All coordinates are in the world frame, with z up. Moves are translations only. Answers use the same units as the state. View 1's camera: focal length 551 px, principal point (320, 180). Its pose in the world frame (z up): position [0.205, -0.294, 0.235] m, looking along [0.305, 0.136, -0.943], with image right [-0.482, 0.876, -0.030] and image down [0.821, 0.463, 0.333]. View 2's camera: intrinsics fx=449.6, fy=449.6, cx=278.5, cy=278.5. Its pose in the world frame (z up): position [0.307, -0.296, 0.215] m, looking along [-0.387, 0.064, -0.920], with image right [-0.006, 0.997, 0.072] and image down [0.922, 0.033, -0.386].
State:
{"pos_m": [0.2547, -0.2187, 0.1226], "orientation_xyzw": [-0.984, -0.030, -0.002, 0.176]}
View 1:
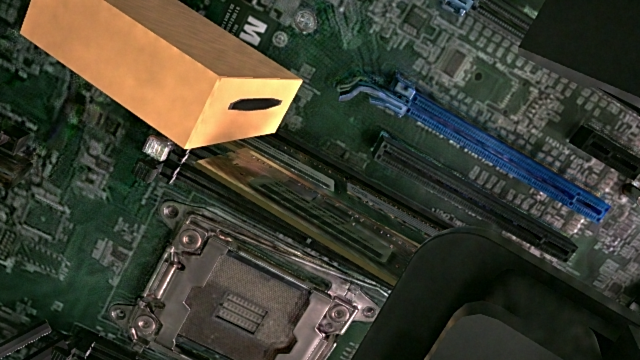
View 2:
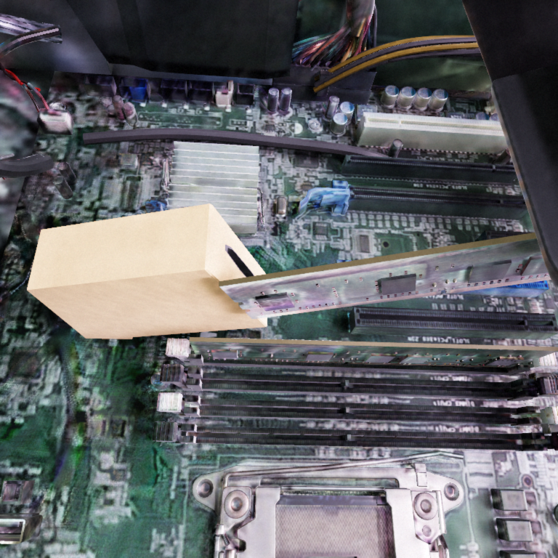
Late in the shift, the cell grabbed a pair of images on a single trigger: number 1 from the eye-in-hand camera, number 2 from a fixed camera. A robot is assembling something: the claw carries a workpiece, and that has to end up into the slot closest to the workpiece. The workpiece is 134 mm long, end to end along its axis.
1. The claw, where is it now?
[0.2547, -0.2187, 0.1226]

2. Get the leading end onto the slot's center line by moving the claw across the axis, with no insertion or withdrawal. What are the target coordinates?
[0.2392, -0.2151, 0.1126]
